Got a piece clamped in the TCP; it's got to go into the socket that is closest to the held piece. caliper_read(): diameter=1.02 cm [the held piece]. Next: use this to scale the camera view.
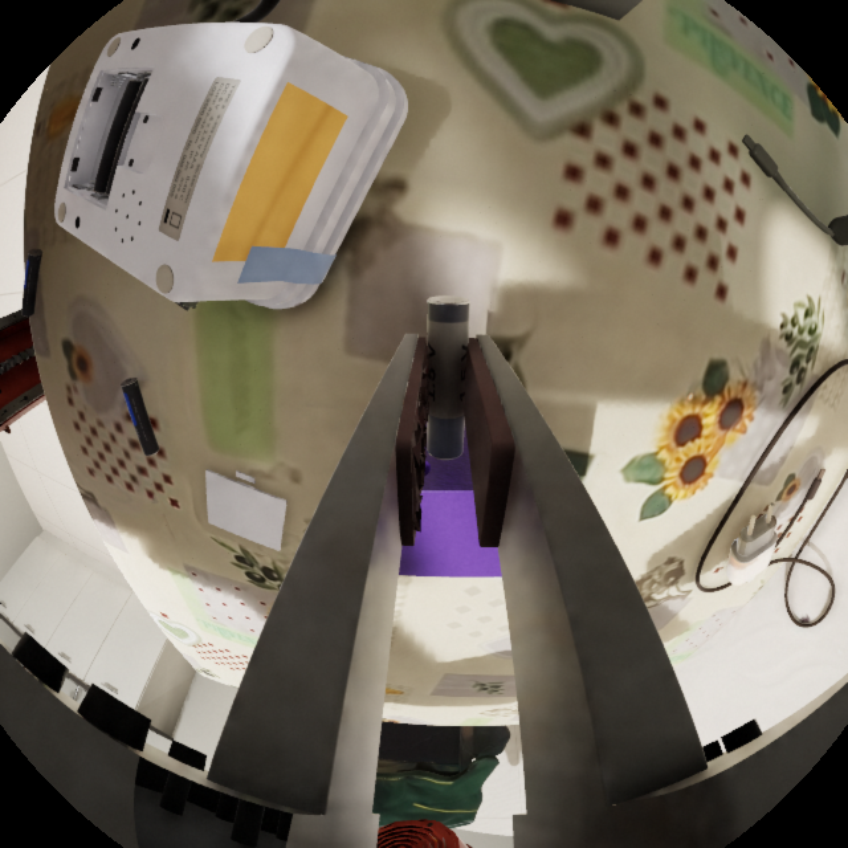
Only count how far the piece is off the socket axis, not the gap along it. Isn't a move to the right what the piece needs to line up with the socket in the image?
No
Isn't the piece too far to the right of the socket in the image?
Yes
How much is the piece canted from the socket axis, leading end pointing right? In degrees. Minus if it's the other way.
-5.2
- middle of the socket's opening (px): (412, 468)
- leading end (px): (445, 454)
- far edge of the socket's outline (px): (412, 458)
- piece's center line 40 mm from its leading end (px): (448, 314)
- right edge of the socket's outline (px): (430, 467)
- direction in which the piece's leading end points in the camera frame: [0.00, 0.88, 0.48]
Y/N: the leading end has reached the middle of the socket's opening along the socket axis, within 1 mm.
no
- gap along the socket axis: 0.44 cm
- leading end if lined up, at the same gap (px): (410, 456)
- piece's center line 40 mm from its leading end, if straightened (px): (433, 315)
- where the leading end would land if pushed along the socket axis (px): (446, 466)
